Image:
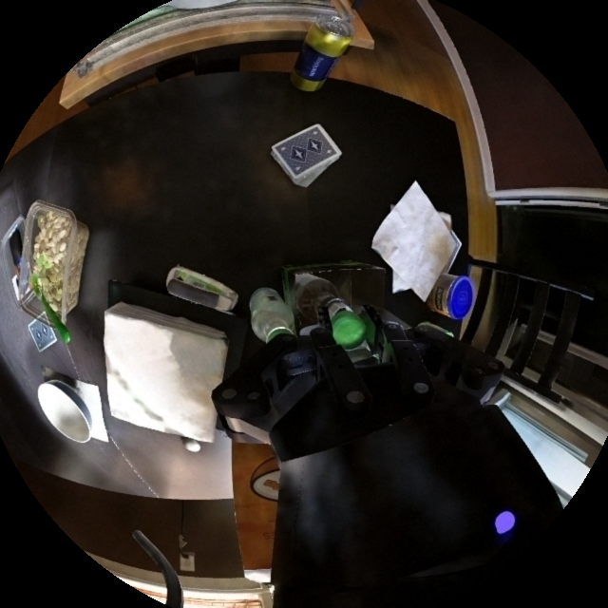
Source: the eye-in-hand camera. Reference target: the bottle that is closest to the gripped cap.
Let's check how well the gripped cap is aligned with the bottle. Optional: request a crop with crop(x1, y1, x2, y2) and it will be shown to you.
crop(290, 270, 390, 370)
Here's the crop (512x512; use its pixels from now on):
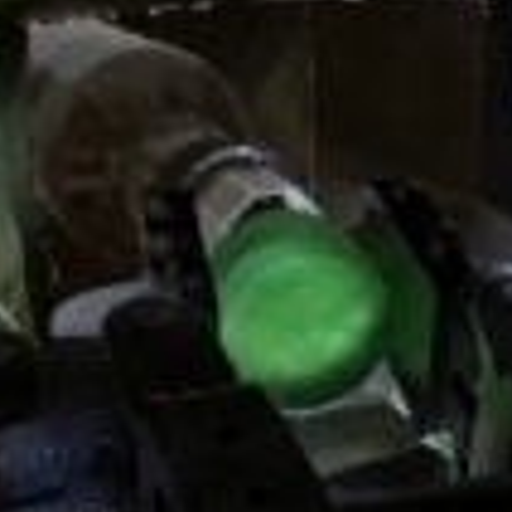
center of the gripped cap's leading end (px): (283, 293)
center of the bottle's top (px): (272, 243)
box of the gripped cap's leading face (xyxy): [197, 208, 366, 374]
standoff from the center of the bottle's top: 26.6 mm
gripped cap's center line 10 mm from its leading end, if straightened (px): (312, 317)
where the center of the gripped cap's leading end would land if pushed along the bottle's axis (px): (217, 240)

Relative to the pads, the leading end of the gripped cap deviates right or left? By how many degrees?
0 degrees

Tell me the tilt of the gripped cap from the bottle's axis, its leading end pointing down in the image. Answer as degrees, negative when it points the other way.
2

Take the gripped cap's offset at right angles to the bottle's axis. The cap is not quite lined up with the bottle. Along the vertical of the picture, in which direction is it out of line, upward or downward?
Upward

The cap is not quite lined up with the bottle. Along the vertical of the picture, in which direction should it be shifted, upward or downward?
Downward

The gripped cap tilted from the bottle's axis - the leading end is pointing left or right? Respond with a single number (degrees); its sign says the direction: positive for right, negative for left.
15

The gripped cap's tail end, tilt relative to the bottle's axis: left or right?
left
